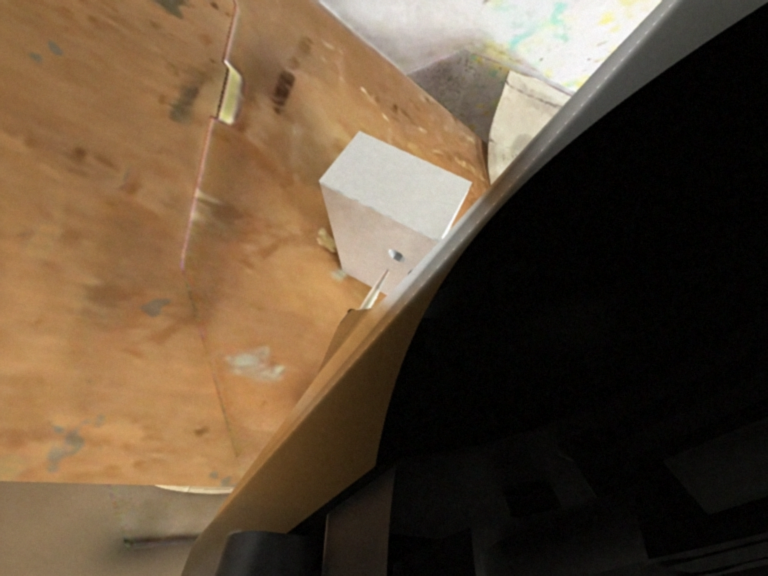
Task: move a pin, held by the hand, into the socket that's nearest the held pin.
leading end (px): [388, 269]
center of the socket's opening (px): [396, 256]
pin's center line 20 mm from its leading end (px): [367, 303]
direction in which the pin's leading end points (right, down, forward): [0.47, -0.81, 0.36]
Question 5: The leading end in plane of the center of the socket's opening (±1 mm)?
no
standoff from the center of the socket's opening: 0.0074 m
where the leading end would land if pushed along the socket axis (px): [395, 257]
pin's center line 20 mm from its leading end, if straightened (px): [367, 303]
